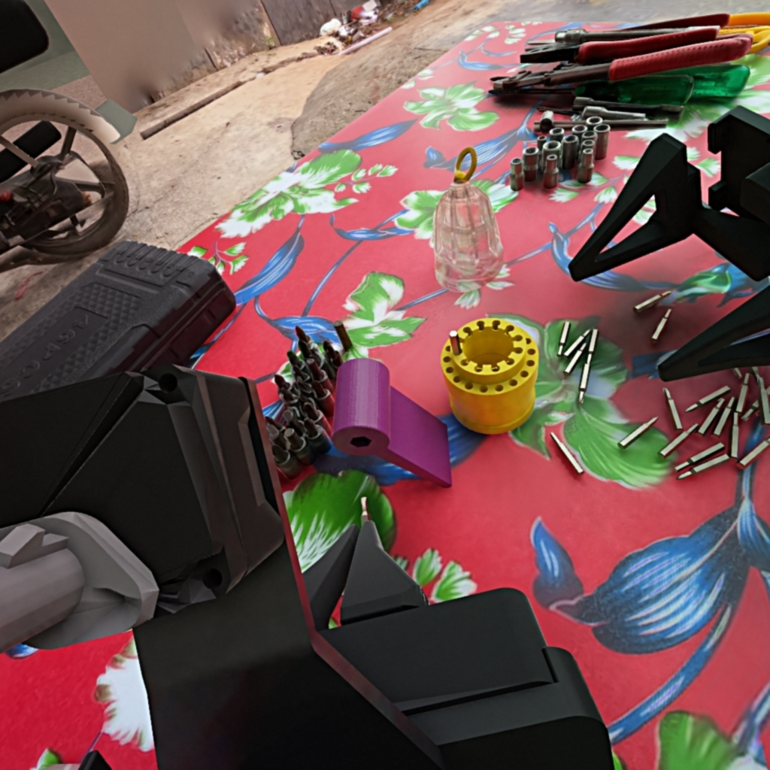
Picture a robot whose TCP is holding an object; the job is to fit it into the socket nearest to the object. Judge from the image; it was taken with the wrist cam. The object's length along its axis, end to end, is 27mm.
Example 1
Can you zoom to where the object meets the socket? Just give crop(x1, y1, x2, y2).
crop(290, 370, 440, 520)
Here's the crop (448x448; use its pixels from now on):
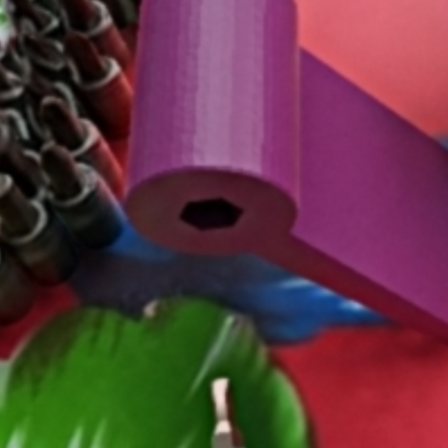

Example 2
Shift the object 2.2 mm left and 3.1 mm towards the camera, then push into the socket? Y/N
No. Tilt the object's rear end 8° left and 5° away from the camera, pivoting on its leading end. Then make that move, and guide it straight in.
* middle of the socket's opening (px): [211, 214]
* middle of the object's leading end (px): [219, 380]
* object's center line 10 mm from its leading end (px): [227, 445]
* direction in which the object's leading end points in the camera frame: [-0.14, -0.74, 0.66]
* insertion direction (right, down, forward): [0.01, -0.80, 0.60]
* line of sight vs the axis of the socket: 60°

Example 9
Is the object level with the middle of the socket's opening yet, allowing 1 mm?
no
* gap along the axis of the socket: 25.5 mm
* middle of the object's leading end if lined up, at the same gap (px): [204, 371]
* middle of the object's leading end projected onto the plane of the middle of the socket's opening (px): [225, 224]
